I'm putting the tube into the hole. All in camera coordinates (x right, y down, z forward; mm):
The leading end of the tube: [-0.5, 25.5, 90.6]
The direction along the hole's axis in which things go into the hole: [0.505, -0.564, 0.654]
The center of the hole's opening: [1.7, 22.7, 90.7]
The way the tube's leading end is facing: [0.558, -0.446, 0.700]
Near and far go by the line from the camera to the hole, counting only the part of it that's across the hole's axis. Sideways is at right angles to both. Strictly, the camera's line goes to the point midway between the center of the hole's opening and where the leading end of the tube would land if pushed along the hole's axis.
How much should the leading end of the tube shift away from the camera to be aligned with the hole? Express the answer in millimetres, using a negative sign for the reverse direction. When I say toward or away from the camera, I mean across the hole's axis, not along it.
-2.3

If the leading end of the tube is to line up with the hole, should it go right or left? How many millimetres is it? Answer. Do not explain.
right, 0.2 mm

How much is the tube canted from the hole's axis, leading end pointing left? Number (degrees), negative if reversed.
-6

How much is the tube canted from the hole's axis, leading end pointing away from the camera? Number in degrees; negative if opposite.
5
